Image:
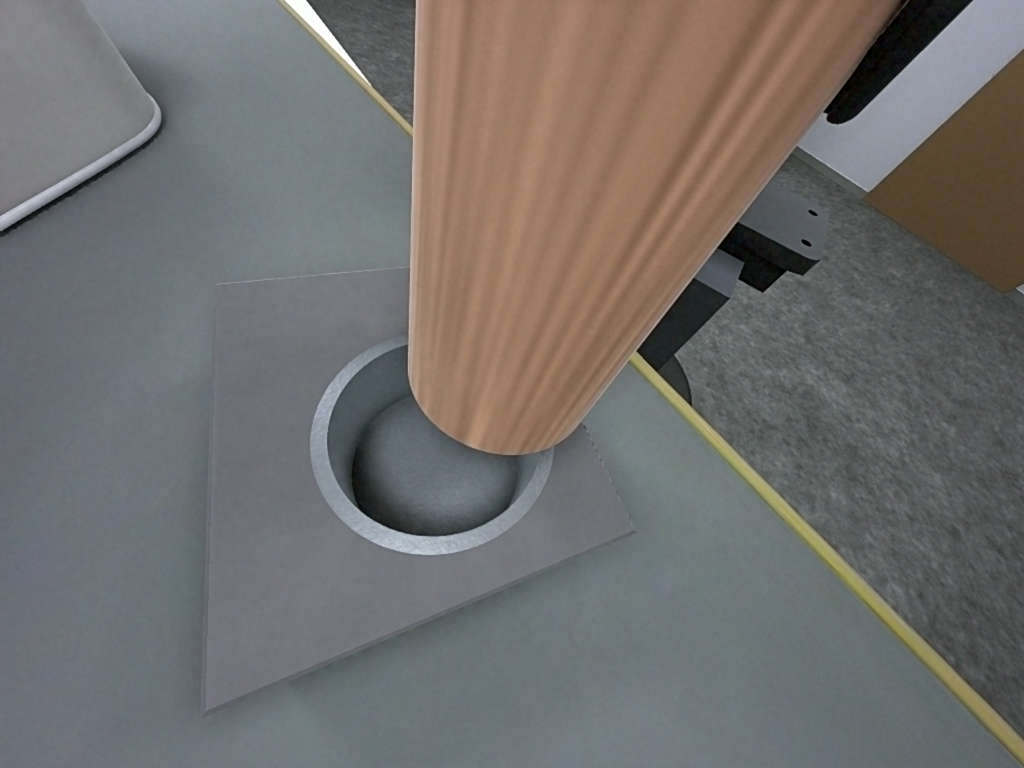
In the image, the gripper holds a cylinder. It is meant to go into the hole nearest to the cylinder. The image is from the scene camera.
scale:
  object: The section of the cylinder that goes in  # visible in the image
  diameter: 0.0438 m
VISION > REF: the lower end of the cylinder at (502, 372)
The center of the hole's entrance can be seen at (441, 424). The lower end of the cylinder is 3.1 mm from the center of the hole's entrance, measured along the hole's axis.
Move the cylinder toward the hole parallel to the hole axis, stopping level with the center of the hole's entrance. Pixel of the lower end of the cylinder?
(499, 378)

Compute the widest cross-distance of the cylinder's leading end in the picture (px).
182 px

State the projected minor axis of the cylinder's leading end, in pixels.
141 px

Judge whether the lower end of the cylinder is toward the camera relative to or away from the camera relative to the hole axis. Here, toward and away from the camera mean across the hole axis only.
Away

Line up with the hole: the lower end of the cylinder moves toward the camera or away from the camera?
Toward

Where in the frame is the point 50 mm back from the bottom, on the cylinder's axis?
(584, 140)

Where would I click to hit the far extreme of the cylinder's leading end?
(510, 312)

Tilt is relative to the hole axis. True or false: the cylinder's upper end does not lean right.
false

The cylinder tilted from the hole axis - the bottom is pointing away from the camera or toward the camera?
Toward

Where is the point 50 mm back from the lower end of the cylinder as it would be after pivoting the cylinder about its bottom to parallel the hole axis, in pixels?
(569, 153)

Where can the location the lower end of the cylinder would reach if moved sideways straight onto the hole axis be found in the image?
(441, 418)
